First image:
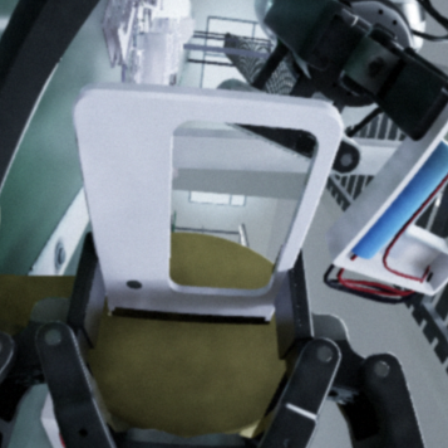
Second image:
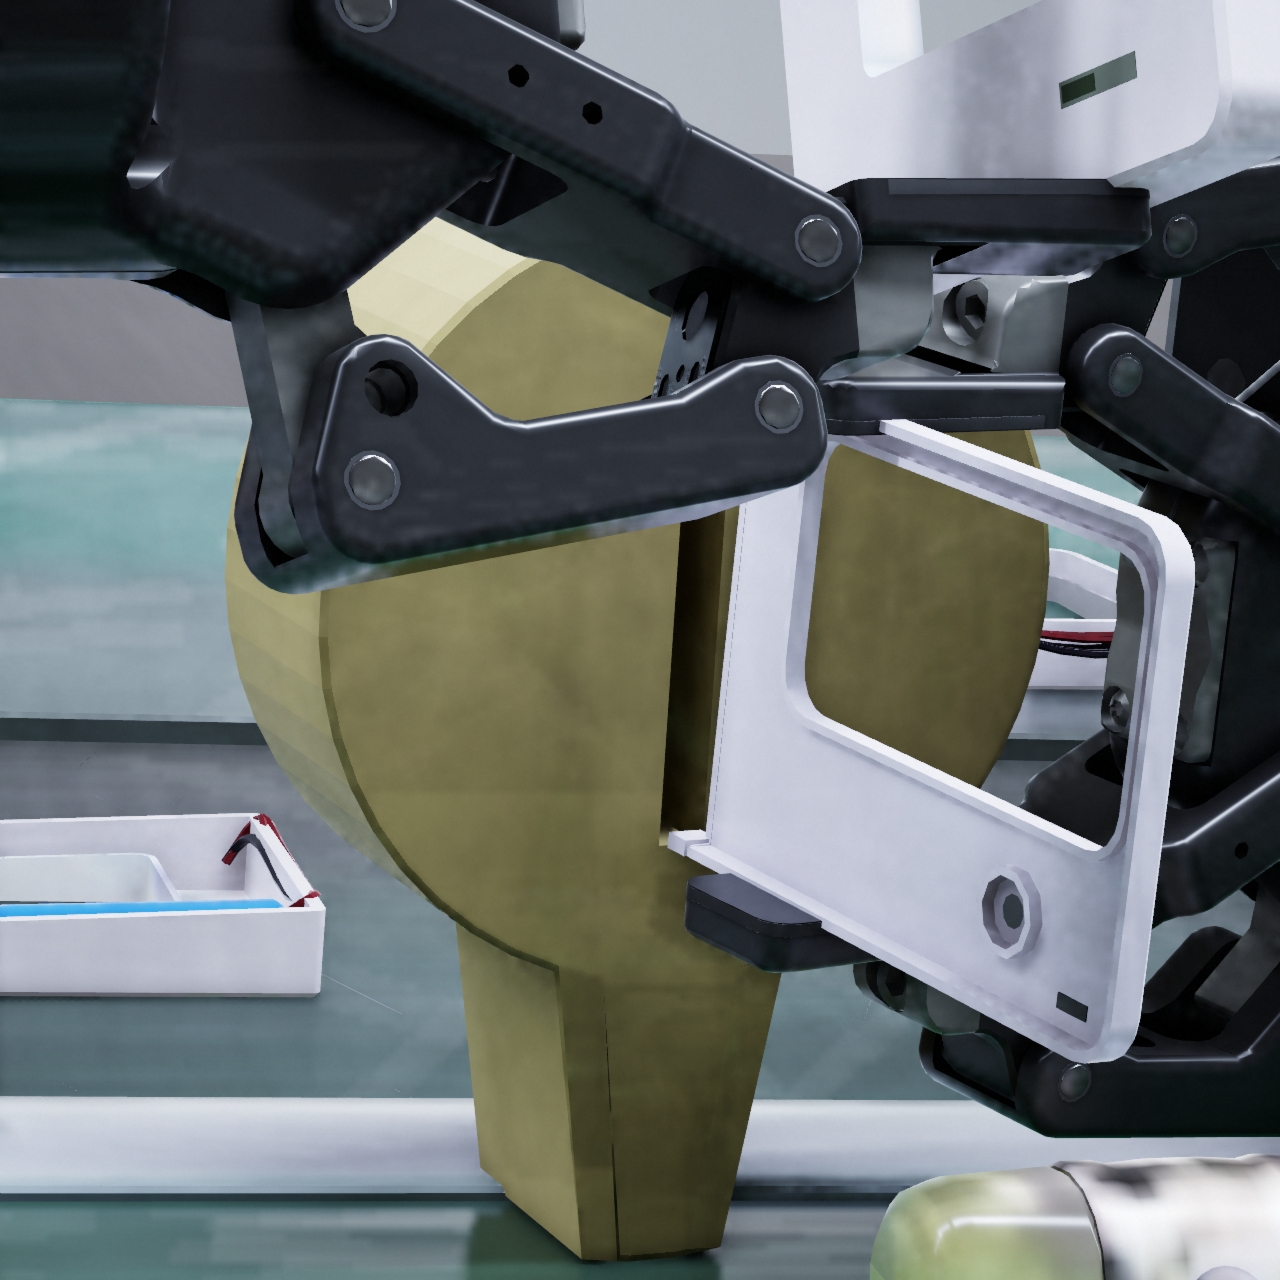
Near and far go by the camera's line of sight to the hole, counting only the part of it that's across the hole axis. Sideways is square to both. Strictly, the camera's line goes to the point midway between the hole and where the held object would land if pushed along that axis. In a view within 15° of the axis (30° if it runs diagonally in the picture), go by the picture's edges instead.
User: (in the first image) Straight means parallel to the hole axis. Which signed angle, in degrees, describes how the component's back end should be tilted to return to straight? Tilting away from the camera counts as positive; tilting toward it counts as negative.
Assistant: +7°
